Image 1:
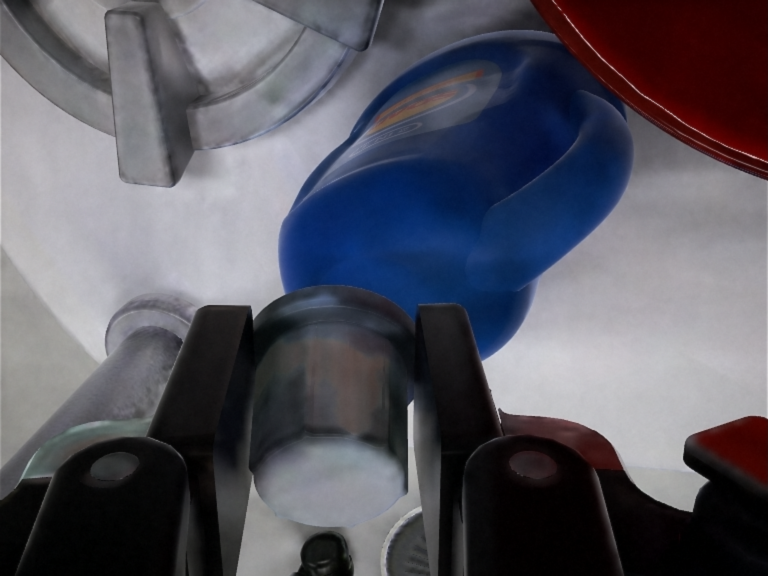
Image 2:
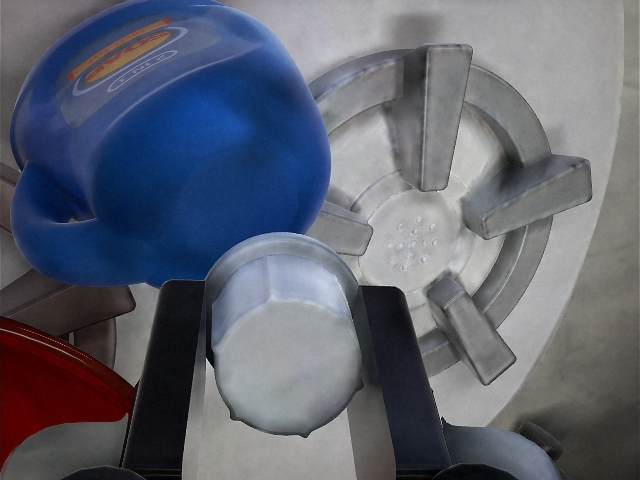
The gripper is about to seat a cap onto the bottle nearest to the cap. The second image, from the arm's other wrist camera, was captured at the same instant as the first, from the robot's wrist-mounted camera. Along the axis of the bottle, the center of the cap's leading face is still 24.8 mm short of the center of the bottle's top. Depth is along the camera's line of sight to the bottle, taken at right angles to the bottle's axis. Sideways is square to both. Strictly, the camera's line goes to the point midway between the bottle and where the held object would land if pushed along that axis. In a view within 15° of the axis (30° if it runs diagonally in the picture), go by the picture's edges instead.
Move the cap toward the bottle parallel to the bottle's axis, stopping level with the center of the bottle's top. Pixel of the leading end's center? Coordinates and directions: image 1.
(381, 274)

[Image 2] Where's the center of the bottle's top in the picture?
(238, 208)

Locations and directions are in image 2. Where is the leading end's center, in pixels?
(280, 311)

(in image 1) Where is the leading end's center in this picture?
(334, 351)

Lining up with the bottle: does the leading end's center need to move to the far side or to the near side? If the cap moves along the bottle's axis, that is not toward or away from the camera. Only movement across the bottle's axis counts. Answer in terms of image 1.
Far side

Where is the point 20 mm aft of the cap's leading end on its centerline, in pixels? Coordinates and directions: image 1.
(330, 459)

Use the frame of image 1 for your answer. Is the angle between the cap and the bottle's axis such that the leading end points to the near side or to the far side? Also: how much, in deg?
Near side, 2.3°

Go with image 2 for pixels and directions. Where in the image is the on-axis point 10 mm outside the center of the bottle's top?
(255, 228)

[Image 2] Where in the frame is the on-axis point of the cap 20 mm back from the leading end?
(287, 358)

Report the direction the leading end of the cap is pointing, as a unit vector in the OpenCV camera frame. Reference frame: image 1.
[-0.02, -0.64, 0.77]

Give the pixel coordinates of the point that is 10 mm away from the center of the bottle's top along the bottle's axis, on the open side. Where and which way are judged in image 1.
(361, 345)

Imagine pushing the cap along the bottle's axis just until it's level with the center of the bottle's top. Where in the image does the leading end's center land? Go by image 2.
(235, 249)

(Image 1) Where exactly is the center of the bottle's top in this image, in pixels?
(379, 315)
